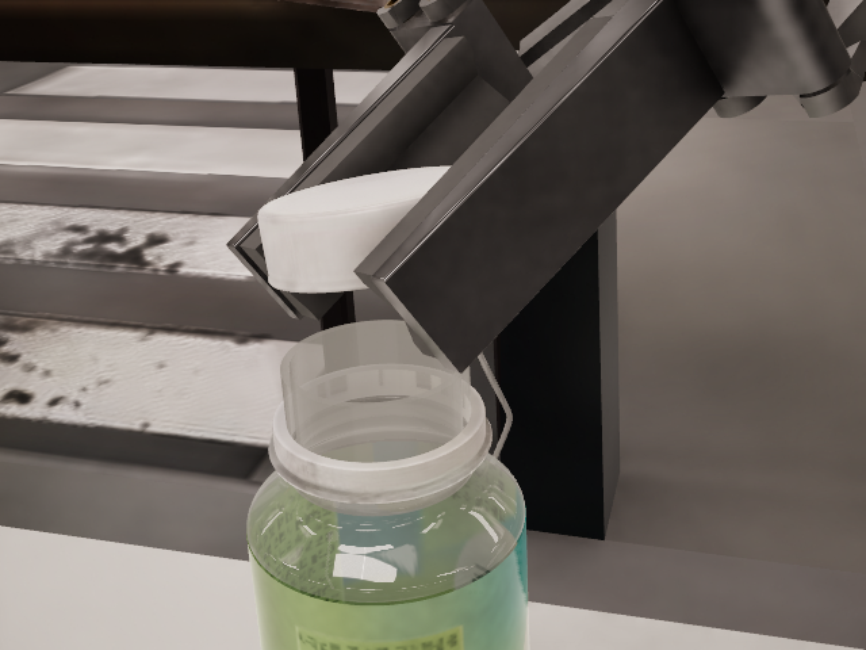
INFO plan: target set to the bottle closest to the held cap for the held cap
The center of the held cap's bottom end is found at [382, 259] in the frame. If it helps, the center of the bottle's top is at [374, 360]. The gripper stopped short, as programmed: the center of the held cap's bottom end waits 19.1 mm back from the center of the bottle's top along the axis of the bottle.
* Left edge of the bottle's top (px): [278, 367]
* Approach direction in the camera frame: [0.04, 0.90, 0.43]
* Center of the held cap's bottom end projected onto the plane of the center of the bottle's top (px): [389, 355]
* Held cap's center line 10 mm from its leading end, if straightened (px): [378, 206]
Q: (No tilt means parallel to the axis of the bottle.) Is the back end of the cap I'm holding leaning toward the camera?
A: No.
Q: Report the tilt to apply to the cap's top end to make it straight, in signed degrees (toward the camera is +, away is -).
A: +10°
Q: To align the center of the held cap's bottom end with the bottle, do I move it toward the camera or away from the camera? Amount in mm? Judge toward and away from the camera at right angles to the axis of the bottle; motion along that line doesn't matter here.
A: Toward, 1.3 mm
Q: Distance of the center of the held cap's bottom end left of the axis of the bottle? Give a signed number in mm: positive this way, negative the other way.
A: -2.6
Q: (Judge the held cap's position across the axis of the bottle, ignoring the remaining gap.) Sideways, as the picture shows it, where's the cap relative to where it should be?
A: Too far right
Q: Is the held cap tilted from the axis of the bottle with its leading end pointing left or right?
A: Right
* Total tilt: 12°
